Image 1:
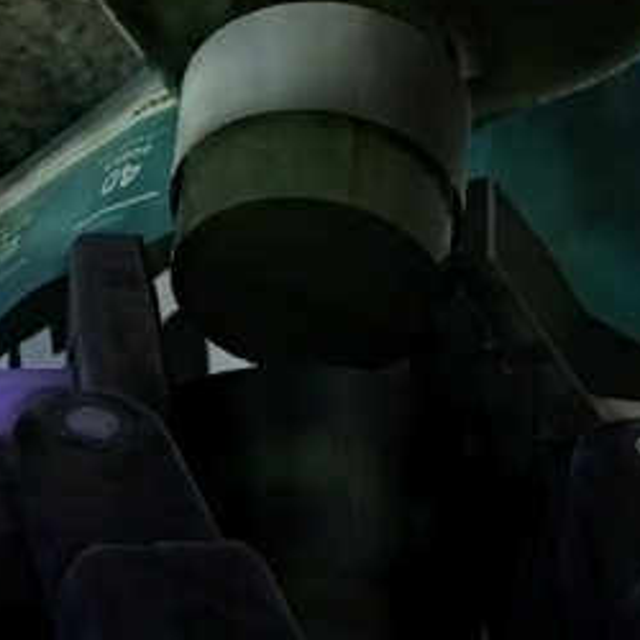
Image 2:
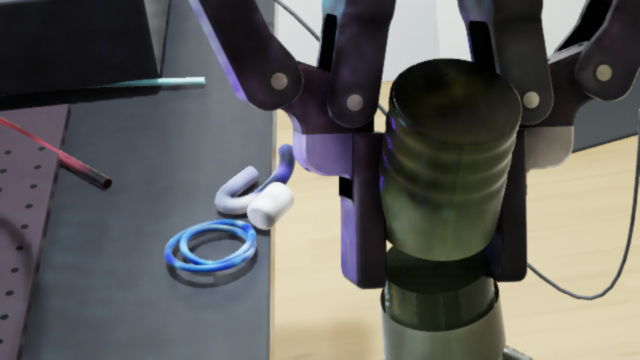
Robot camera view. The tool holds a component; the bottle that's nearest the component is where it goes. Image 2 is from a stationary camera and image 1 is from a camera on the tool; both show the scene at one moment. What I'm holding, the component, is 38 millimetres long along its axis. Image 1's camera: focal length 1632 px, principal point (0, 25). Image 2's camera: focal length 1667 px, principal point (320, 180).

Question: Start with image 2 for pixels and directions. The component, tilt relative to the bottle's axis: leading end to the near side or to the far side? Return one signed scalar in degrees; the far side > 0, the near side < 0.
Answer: +10.8
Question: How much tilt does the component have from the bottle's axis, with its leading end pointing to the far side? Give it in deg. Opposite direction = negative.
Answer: +10.8
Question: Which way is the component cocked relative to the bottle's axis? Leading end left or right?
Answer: left
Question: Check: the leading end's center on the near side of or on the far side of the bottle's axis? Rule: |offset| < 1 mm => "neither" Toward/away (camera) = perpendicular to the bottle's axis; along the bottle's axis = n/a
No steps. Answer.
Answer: near side
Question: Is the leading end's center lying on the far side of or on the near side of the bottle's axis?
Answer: near side
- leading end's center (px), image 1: (293, 431)
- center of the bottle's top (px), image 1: (305, 291)
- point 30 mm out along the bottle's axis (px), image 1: (279, 559)
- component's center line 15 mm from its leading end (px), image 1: (303, 594)
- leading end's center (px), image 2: (434, 215)
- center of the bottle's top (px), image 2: (436, 261)
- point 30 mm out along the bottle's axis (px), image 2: (425, 160)
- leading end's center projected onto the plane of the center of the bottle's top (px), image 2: (439, 265)
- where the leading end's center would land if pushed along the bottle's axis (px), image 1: (305, 305)
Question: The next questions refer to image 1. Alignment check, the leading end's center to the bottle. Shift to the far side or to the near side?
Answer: near side
